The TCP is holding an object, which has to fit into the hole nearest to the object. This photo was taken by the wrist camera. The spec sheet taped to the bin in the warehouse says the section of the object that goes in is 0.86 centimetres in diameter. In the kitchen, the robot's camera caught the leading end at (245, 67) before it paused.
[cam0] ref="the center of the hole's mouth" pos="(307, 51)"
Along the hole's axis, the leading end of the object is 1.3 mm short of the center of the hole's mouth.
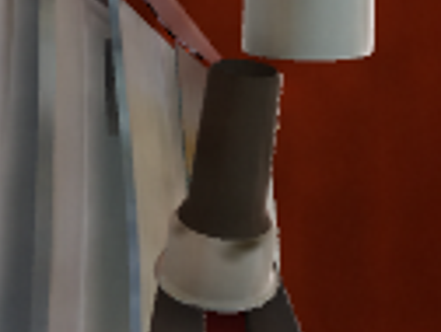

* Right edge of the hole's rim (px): (363, 51)
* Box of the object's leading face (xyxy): [208, 57, 283, 79]
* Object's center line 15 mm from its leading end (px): (228, 189)
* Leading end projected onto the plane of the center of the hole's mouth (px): (246, 56)
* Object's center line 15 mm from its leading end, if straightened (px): (243, 197)
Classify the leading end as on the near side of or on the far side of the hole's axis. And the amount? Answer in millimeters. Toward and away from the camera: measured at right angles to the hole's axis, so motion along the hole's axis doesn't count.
Hard to tell from this view: somewhere between 9.0 mm to the near side and 6.0 mm to the far side. A closer look or another angle would help.
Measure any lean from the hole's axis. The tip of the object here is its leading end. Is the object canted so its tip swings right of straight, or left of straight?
Right
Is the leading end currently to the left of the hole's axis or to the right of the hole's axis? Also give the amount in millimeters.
6.9 mm left
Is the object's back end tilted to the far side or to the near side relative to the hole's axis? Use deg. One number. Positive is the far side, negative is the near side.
7.6
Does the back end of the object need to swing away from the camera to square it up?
No
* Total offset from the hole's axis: 8.4 mm
